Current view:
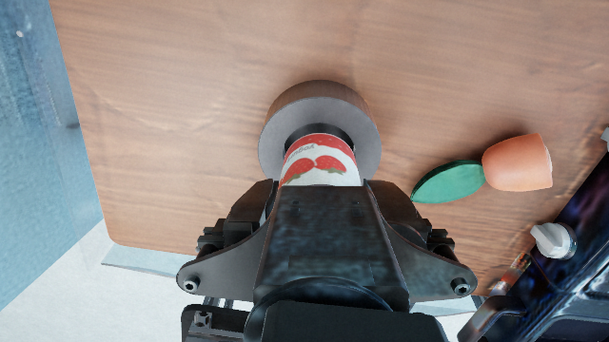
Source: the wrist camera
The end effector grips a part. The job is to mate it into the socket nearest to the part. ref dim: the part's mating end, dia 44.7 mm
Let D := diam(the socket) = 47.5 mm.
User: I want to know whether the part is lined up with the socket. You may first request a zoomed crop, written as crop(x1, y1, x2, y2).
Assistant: crop(220, 70, 370, 220)
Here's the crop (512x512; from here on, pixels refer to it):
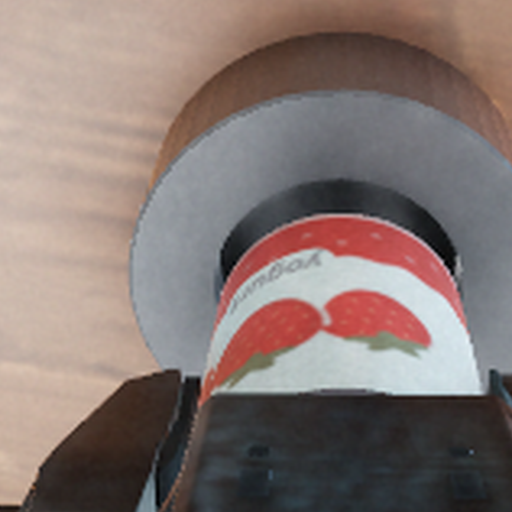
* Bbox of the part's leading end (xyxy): [218, 211, 461, 425]
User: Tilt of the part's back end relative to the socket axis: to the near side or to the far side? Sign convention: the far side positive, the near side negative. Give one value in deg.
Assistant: -5
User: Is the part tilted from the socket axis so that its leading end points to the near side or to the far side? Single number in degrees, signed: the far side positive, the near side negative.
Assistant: 5
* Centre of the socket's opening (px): x=337, y=292
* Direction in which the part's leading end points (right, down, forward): [0.03, -0.49, 0.87]
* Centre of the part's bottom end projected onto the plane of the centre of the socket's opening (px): x=339, y=292
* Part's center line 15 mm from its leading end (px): x=339, y=365
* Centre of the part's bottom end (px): x=339, y=324
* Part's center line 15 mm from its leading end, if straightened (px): x=339, y=371
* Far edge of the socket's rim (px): x=337, y=391
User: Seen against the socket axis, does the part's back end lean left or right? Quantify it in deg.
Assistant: 0°
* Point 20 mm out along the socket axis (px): x=337, y=351
